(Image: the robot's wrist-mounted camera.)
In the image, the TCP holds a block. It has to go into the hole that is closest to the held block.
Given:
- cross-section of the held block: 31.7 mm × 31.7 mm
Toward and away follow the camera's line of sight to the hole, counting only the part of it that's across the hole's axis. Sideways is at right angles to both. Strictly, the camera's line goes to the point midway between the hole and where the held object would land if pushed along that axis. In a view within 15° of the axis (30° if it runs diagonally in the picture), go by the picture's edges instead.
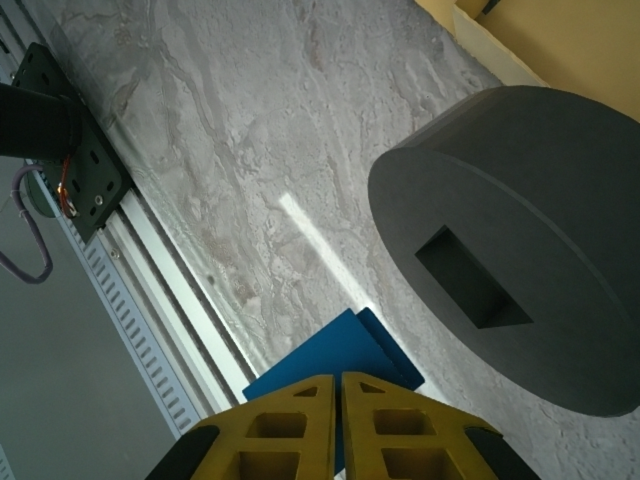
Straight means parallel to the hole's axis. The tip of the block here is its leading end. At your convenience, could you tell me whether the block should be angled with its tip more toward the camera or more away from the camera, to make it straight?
Away
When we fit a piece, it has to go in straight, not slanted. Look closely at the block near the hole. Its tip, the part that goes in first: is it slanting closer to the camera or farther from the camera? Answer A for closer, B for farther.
A
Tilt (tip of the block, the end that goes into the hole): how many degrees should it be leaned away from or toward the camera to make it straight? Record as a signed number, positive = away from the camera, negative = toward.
6°
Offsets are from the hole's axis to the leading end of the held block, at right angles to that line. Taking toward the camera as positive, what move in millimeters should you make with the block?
-1.5 mm
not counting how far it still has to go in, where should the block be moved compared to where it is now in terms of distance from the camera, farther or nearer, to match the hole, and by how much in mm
farther, 1.5 mm
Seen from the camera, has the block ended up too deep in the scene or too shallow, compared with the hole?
Too shallow
